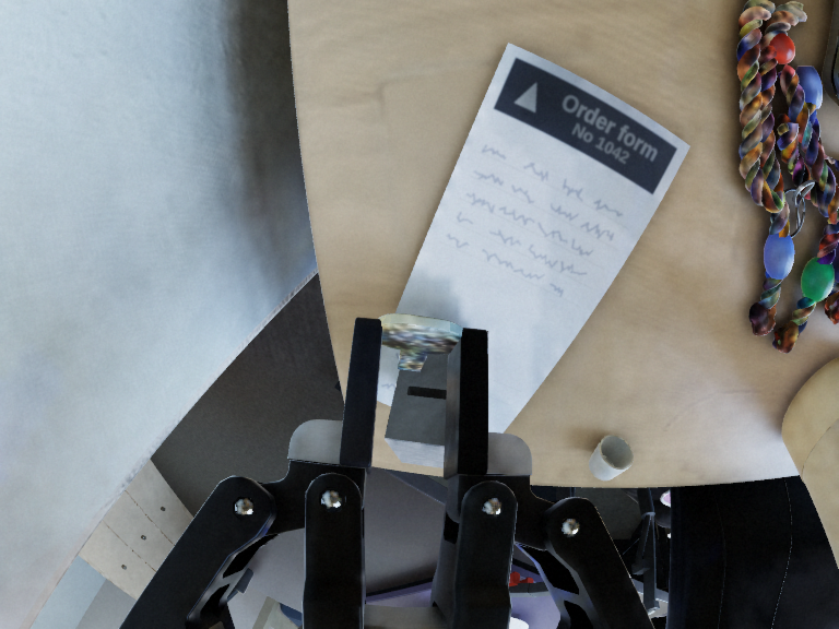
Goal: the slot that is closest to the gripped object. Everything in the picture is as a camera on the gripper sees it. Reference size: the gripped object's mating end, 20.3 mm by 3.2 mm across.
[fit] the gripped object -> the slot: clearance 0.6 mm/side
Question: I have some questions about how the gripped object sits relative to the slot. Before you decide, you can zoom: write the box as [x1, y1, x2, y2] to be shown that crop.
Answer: [250, 180, 530, 460]
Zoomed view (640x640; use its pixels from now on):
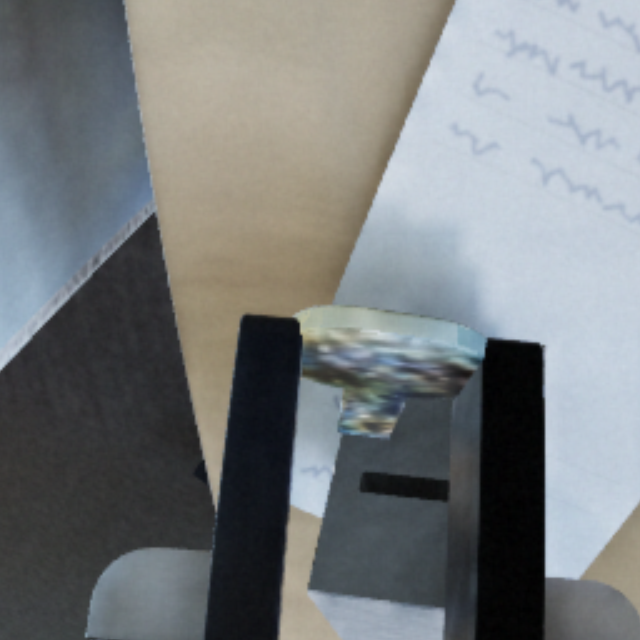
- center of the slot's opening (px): [416, 487]
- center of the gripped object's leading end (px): [364, 426]
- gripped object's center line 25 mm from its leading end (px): [376, 389]
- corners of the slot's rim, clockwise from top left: [362, 470], [474, 482], [471, 504], [358, 491]
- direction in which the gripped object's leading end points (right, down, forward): [-0.09, 0.33, 0.94]
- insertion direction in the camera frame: [0.12, 0.56, 0.82]
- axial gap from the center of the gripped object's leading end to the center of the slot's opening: 27 mm
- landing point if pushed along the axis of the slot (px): [384, 489]
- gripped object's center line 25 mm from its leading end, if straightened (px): [338, 346]
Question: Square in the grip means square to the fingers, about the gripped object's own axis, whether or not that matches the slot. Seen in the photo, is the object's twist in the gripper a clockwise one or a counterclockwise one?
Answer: It's a clockwise twist.
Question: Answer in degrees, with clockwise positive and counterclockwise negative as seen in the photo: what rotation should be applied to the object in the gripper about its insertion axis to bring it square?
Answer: -2.7°
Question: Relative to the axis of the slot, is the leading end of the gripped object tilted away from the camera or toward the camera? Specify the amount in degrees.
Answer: 17.7° away
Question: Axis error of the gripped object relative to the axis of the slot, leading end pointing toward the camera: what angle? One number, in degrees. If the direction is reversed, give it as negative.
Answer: -17.7
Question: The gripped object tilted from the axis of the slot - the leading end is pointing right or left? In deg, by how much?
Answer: 8.0° left
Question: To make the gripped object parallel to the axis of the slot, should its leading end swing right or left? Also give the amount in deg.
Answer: 8.0° right
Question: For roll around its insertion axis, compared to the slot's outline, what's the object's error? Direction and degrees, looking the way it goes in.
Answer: Counterclockwise 3.0°
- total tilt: 19.4°
